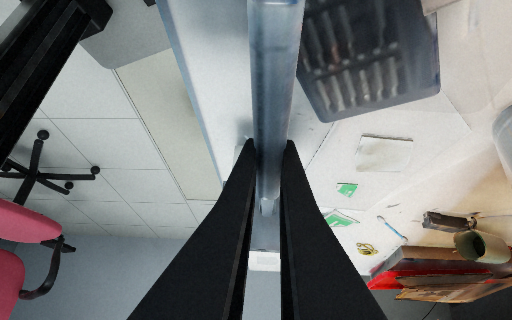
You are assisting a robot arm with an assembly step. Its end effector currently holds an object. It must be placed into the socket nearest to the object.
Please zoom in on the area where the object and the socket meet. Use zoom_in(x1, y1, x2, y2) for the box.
zoom_in(190, 160, 290, 260)
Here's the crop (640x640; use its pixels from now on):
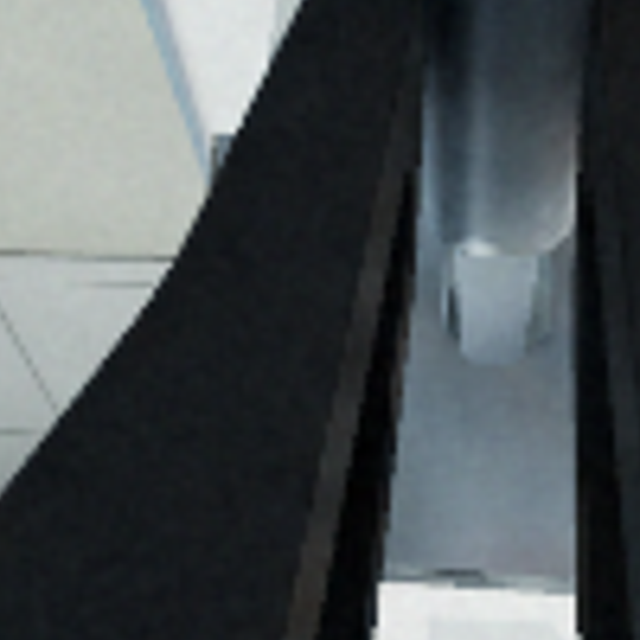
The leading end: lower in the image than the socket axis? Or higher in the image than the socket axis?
lower
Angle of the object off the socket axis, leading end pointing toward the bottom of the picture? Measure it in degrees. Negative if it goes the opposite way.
+10
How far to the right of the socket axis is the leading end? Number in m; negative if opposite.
0.000
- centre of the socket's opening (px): (497, 292)
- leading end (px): (492, 336)
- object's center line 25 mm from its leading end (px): (497, 226)
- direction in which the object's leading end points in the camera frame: [0.02, 0.47, 0.88]
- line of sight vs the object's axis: 19 degrees
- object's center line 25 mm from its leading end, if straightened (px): (488, 282)
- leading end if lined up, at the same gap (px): (496, 265)
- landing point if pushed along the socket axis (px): (494, 358)
